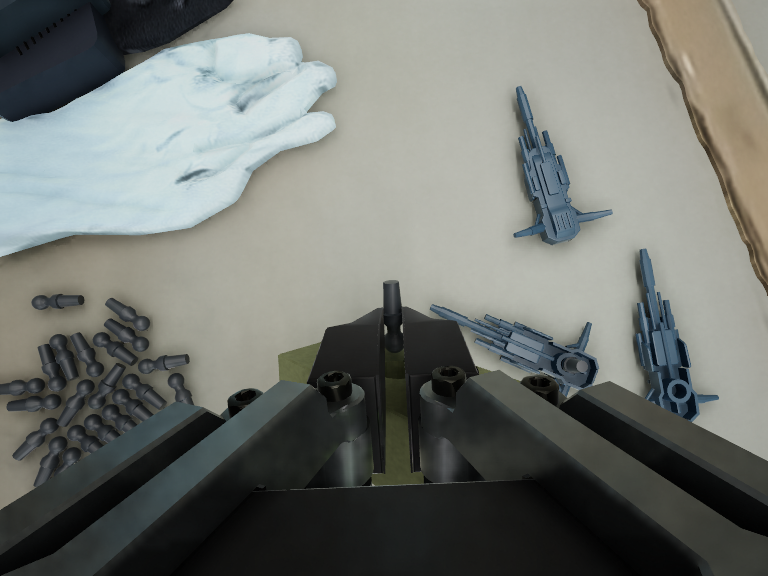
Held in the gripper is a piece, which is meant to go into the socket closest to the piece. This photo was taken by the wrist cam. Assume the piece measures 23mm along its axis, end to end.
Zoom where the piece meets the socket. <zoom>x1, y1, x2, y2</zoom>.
<zoom>290, 250, 460, 420</zoom>
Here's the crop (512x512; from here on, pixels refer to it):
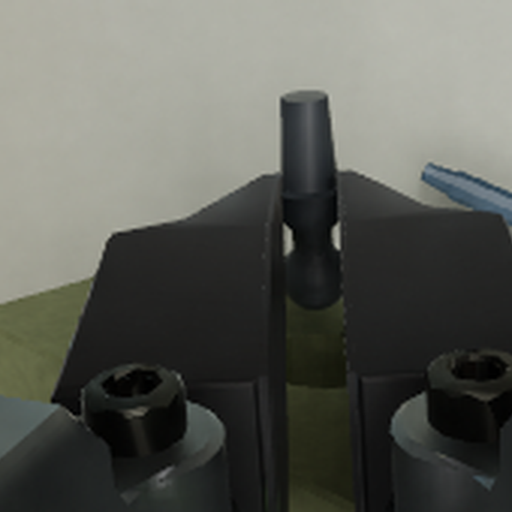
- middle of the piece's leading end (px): (316,308)
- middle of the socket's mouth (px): (325,360)
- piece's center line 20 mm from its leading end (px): (306,125)
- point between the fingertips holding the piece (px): (309,193)
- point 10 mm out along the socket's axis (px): (326,262)
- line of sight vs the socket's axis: 67 deg
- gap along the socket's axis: 1.6 mm
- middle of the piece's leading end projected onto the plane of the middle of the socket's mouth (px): (316,322)
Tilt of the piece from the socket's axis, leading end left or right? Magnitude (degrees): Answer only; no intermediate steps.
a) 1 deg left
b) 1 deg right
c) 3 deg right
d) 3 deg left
c
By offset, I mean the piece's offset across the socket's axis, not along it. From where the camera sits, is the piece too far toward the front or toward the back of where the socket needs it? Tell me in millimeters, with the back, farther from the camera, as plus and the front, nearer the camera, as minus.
+9.8 mm
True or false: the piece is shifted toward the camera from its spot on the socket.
False
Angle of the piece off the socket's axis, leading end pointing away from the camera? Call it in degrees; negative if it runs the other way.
3
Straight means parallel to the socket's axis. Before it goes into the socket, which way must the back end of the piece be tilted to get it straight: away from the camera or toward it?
The back end must be tilted 3° away from the camera.
